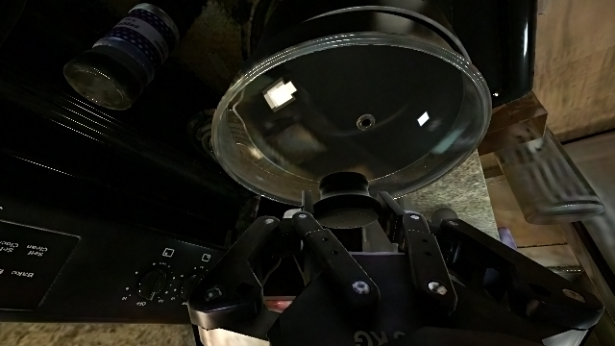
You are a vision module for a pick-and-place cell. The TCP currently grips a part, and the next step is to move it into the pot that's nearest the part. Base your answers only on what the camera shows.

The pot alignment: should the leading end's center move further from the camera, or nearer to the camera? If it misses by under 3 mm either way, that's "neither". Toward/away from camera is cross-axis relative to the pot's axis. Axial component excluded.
further
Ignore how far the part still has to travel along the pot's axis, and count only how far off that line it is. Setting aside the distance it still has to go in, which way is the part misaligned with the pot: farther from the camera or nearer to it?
Nearer
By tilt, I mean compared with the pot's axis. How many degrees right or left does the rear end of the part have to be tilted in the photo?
3° left.
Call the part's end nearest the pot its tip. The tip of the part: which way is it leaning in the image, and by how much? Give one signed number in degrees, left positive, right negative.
3°
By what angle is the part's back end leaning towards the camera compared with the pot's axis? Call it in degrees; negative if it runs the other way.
-2
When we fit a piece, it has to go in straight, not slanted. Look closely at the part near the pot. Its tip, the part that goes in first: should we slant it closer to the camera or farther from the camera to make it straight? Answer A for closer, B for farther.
B
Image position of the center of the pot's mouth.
[347, 131]
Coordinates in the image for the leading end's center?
[338, 135]
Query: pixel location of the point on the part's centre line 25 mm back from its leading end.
[340, 157]
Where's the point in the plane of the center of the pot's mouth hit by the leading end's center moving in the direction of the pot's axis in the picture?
[338, 125]
